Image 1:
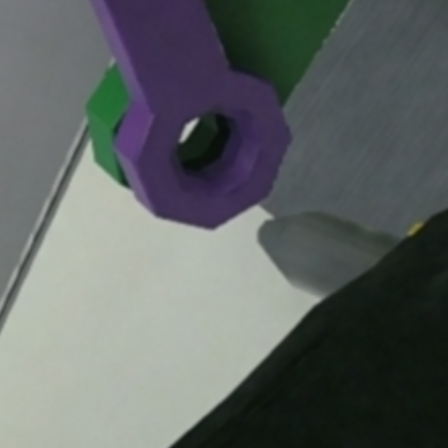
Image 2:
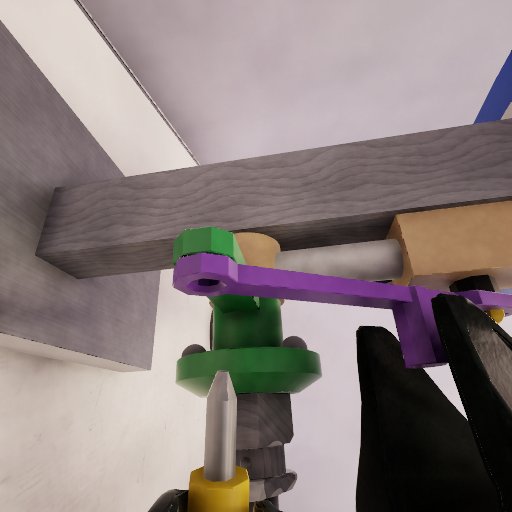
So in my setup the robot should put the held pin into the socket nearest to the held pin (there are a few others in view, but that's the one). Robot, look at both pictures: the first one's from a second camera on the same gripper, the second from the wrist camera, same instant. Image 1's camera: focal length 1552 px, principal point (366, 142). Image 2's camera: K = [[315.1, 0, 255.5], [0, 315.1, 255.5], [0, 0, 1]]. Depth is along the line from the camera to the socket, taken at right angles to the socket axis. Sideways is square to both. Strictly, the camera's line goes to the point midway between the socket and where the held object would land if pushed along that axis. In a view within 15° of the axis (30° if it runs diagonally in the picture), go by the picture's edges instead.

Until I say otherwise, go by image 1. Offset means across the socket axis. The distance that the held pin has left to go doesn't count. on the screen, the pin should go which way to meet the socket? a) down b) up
b
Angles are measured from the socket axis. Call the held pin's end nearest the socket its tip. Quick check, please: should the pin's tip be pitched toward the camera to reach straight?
No
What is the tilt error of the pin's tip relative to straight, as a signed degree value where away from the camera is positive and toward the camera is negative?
-4°
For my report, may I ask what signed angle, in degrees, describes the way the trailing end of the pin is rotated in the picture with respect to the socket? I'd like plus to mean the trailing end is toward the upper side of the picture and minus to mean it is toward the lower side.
+11°
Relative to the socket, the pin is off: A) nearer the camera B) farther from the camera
A
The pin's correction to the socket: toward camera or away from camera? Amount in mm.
Away from camera, 5.4 mm.
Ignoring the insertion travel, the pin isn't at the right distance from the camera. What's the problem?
It's too close to the camera.
